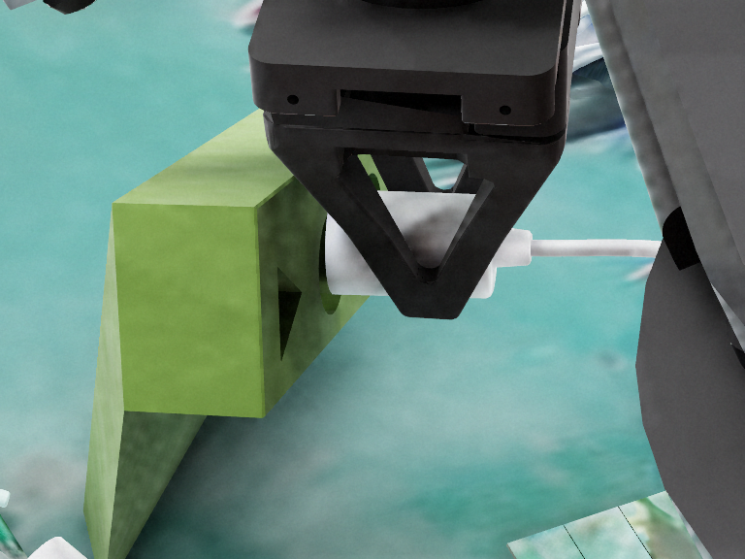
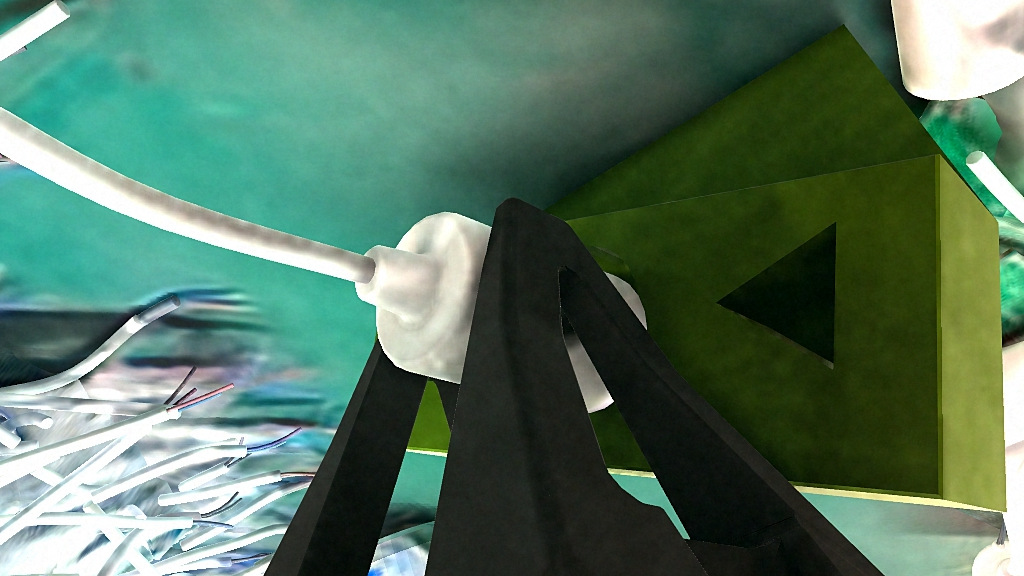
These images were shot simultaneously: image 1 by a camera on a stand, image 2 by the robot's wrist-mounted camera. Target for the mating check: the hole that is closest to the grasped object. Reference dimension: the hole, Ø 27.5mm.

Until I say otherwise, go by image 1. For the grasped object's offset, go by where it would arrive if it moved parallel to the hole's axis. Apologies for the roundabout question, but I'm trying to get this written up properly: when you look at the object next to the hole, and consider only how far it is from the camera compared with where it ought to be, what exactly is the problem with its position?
It's too close to the camera
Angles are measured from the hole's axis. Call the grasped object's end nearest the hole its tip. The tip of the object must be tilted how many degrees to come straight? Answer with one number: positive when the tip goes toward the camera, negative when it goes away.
-5°
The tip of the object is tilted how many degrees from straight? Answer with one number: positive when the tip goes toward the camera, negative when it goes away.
+5°
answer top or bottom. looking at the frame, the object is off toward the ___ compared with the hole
top
